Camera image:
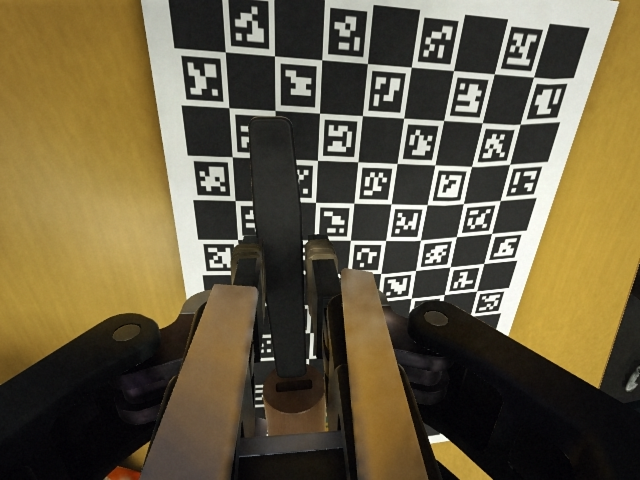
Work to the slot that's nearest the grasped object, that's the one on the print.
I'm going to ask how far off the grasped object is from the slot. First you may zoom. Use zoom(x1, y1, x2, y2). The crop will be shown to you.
zoom(210, 290, 340, 420)
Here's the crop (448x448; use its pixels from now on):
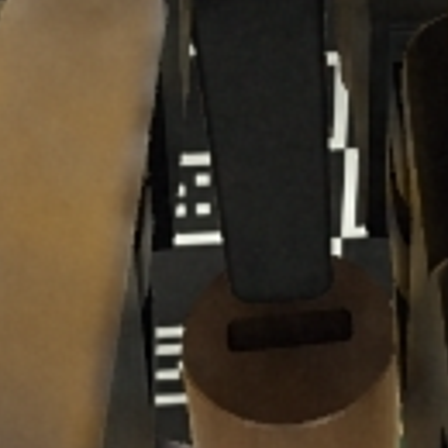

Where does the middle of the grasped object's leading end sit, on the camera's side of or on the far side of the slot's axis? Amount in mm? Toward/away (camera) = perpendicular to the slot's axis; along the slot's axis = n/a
3 mm to the far side

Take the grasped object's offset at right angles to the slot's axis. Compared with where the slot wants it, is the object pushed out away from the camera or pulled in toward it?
Pushed out
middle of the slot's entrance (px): (289, 330)
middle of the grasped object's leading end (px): (283, 294)
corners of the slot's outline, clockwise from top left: (226, 319), (350, 307), (354, 340), (226, 353)
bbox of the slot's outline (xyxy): [226, 307, 354, 353]
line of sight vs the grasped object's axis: 42 deg
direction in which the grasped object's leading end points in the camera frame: [0.02, 0.89, 0.46]
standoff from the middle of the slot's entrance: 3 mm
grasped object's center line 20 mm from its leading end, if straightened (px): (275, 170)
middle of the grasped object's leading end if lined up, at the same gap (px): (288, 311)
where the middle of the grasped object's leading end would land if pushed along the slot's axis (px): (284, 312)
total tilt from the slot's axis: 1 deg
